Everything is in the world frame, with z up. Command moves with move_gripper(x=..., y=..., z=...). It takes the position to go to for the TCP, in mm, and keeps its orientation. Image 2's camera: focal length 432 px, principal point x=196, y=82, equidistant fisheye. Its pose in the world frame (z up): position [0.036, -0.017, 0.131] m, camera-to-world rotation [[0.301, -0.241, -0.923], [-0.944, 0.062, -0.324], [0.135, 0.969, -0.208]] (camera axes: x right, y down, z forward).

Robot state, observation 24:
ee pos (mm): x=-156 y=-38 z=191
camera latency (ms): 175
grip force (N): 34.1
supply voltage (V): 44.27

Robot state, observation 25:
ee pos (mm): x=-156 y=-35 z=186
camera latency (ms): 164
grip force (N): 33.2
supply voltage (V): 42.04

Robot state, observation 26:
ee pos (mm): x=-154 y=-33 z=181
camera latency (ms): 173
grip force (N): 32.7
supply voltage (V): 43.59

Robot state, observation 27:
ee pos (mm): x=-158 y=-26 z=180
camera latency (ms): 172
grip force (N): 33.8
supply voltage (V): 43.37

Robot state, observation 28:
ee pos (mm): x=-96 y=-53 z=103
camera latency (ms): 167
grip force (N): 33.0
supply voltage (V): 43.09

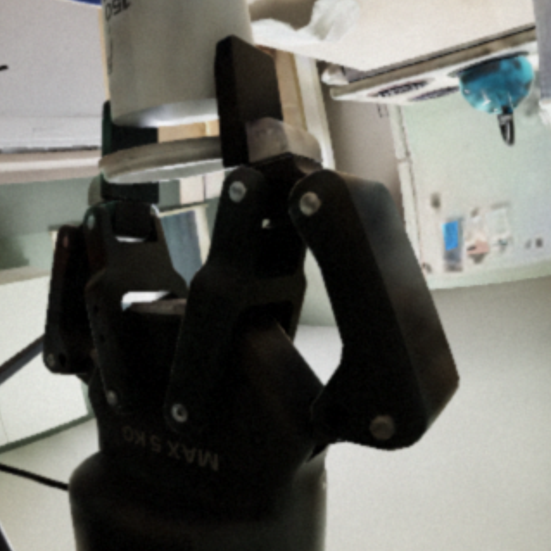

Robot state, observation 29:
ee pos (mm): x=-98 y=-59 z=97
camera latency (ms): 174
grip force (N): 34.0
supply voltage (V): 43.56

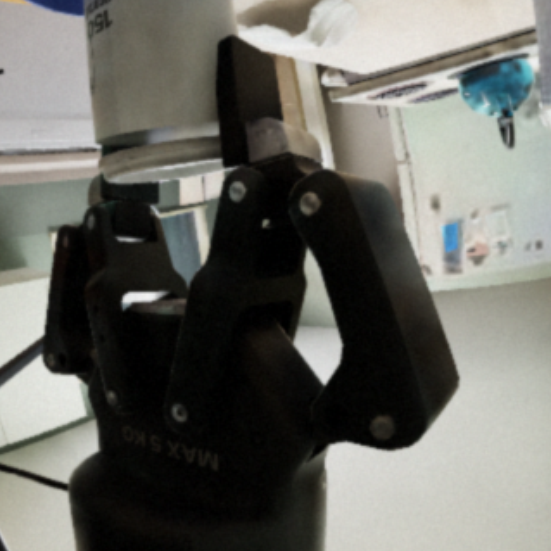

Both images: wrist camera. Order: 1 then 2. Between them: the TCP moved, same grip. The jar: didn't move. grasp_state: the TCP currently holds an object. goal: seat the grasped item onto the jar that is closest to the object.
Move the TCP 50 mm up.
move_gripper(x=-98, y=-59, z=147)

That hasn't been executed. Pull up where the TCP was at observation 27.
x=-158 y=-26 z=180
